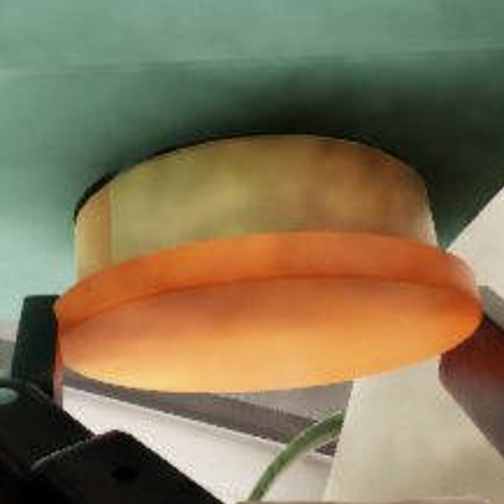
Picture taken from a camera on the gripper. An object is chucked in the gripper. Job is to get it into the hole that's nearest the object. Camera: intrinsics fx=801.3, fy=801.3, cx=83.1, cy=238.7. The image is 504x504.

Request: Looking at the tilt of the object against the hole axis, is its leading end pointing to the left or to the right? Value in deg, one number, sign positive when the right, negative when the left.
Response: -1
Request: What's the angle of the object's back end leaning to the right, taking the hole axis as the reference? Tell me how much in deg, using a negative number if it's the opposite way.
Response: 1
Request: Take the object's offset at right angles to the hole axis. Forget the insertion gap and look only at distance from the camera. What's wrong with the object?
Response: Too close to the camera.
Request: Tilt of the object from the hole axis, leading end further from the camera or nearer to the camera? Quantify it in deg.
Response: 0 degrees
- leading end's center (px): (244, 216)
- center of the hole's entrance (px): (244, 219)
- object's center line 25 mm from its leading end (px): (257, 335)
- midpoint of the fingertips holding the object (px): (243, 313)
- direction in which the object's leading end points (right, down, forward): [-0.02, -0.92, 0.39]
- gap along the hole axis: 1 mm
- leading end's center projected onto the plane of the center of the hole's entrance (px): (243, 212)
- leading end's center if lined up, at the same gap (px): (244, 223)
